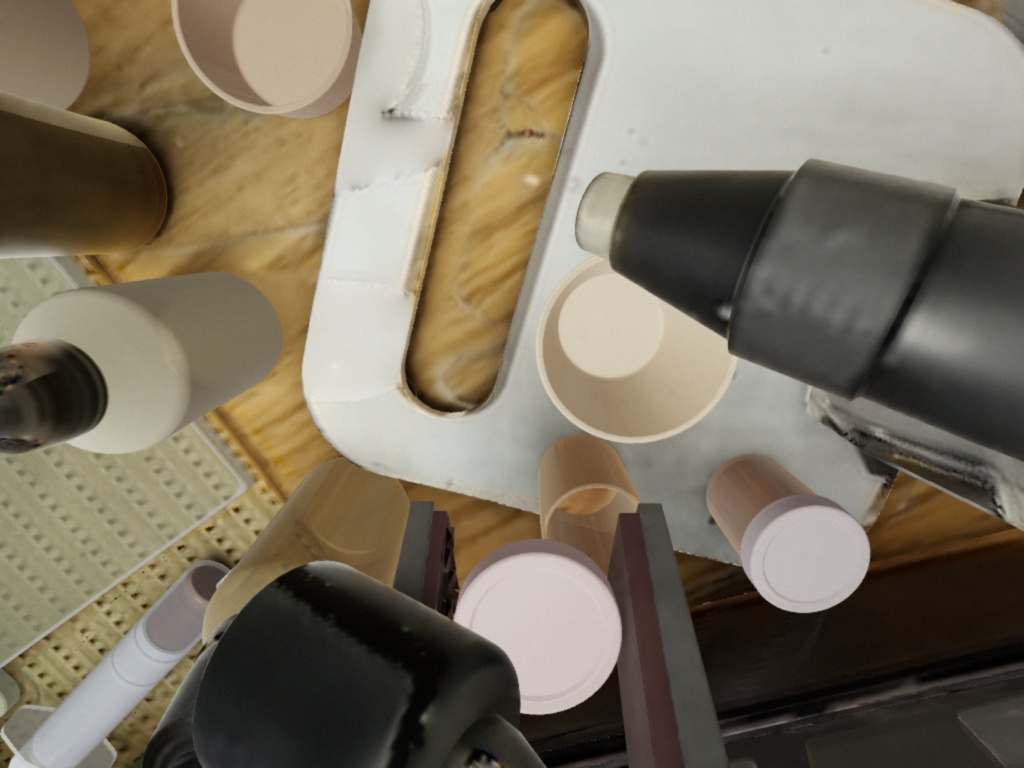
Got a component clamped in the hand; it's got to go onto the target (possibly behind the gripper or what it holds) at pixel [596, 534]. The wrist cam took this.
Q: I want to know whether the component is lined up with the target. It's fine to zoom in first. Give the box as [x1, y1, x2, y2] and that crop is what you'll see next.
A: [370, 350, 720, 700]
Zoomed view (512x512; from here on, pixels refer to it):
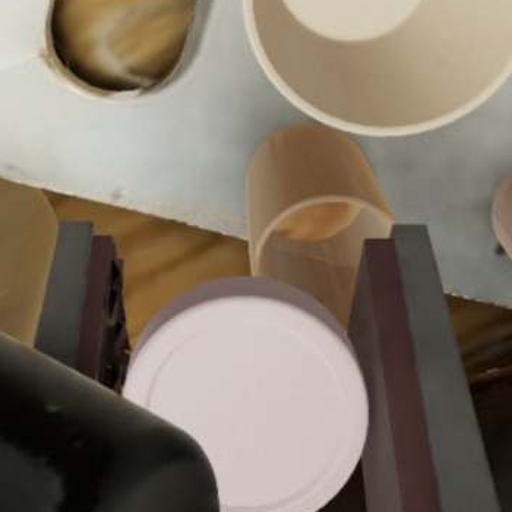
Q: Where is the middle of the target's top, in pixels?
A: (330, 269)
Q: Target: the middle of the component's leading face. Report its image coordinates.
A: (243, 389)
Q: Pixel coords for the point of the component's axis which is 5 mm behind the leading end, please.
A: (244, 414)
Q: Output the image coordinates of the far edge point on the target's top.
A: (342, 339)
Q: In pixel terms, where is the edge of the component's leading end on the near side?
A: (221, 275)
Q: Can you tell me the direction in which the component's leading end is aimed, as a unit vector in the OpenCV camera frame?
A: [0.02, -0.08, 1.00]
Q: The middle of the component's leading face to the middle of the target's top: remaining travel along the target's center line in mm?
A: 30 mm
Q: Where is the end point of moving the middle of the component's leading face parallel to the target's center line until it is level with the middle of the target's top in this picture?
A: (233, 250)
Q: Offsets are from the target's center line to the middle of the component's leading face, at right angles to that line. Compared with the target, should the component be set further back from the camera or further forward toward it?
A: Further back
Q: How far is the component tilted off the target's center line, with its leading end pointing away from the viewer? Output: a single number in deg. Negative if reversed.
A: +10.0
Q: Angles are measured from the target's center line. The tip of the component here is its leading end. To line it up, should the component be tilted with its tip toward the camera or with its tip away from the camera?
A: Tilt it 10.0° with its tip toward the camera.
